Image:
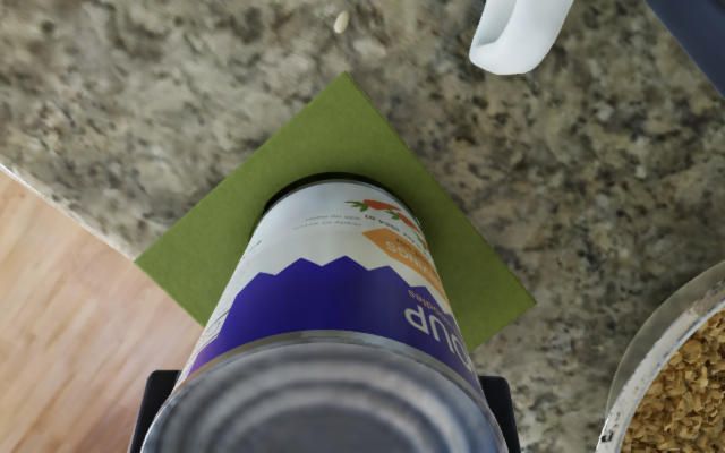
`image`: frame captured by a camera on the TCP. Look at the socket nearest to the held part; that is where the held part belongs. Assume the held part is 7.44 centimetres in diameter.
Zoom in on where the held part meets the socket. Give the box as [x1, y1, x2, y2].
[80, 3, 530, 453]
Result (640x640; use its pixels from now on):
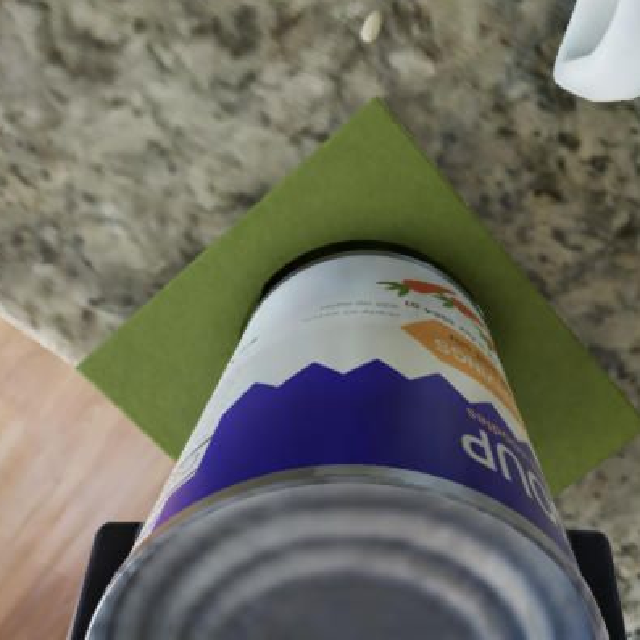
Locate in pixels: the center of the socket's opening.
[365, 366]
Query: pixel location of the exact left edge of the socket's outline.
[236, 357]
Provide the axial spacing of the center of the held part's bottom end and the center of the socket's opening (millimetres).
5 mm
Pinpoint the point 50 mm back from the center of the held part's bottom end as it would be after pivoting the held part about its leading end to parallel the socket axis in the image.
[362, 458]
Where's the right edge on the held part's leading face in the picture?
[496, 384]
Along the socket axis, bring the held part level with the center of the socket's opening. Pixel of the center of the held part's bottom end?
[368, 369]
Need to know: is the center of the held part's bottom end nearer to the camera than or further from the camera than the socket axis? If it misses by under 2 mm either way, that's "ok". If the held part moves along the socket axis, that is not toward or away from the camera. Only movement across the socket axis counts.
ok
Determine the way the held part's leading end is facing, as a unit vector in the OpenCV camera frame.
[-0.02, -0.34, 0.94]
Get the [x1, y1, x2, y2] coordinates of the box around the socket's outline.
[236, 240, 492, 480]
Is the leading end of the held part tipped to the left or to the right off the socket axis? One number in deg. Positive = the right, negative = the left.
0
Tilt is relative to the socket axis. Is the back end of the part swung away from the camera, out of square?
Yes
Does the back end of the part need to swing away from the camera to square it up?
No
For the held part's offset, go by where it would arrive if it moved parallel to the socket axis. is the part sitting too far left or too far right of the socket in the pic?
too far right
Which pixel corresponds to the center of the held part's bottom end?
[368, 375]
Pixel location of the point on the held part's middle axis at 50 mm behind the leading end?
[363, 469]
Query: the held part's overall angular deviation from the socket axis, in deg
3 deg
